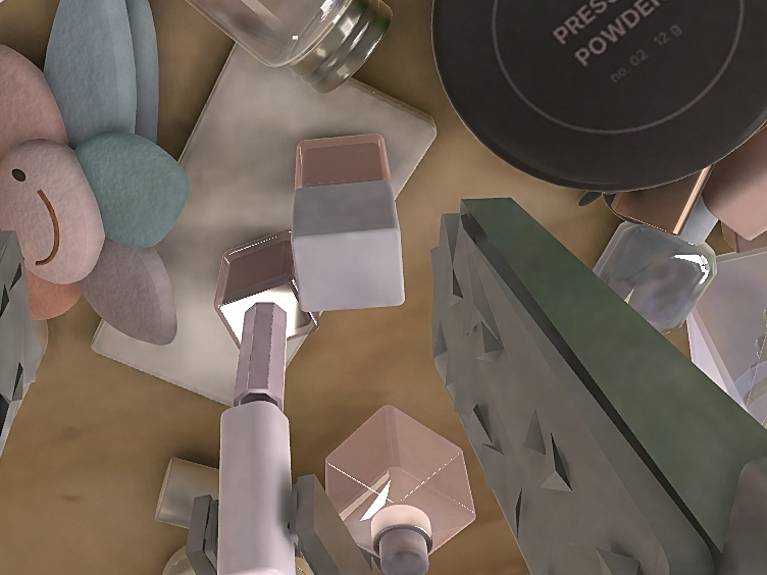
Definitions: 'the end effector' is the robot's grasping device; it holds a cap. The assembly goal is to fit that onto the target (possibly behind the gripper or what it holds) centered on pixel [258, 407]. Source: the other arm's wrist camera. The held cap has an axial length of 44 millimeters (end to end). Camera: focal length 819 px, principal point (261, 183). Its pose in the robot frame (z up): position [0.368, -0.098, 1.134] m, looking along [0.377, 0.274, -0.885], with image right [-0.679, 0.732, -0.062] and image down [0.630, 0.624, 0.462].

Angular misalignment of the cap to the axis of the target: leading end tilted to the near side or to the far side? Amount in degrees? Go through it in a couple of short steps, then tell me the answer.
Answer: Leading end at (254, 418)
30 mm back along its center line: (256, 529)
If it were straight, that would be at (246, 509)
The difference has a component of 22.9 px to the far side
At about 2.9 px/mm, that's 22.9 / 2.9 = 7.9 mm
Its rear end leans asin(7.9 / 30) = 15° that way, so its leading end points to the near side
So: 15 degrees to the near side

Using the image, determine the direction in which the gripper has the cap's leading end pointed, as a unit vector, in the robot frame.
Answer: [-0.15, -0.24, -0.96]

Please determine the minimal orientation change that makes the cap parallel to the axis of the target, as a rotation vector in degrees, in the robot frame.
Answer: [14, -9, 0]

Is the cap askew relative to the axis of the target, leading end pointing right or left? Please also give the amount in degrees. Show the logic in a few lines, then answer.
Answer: Leading end at (254, 418)
30 mm back along its center line: (256, 529)
If it were straight, that would be at (246, 509)
The difference has a component of 11.9 px right
At about 4.19 px/mm, that's 11.9 / 4.19 = 2.8 mm
Its rear end leans asin(2.8 / 30) = 5° that way, so its leading end points left
So: 5 degrees left

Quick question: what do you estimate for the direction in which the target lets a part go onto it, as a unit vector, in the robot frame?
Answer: [0.00, 0.00, -1.00]
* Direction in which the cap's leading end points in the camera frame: [-0.02, -0.68, 0.73]
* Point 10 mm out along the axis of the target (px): (255, 434)
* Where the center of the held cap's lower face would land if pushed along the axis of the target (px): (256, 407)
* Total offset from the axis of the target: 0.6 mm
